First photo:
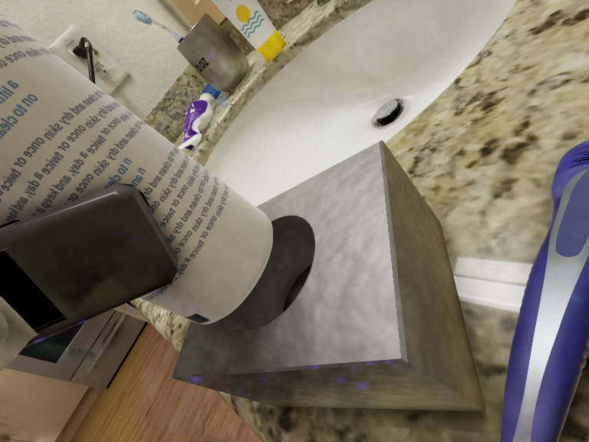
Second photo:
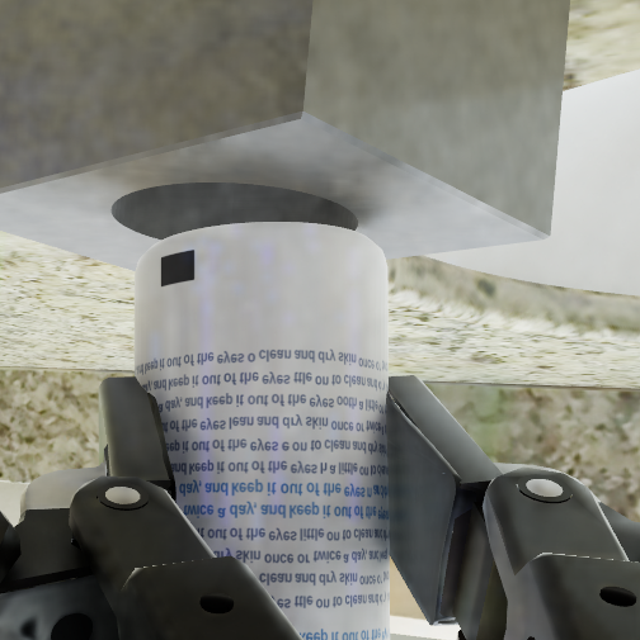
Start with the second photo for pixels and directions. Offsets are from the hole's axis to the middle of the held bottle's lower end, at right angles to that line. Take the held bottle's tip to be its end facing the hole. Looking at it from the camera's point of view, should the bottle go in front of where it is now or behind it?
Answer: behind

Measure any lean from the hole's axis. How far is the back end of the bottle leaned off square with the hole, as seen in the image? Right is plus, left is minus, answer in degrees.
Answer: 5°

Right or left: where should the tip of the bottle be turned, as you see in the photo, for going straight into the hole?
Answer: right

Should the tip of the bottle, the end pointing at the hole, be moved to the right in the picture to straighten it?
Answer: Yes

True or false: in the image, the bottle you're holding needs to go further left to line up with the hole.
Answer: True

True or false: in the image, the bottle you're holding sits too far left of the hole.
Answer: False
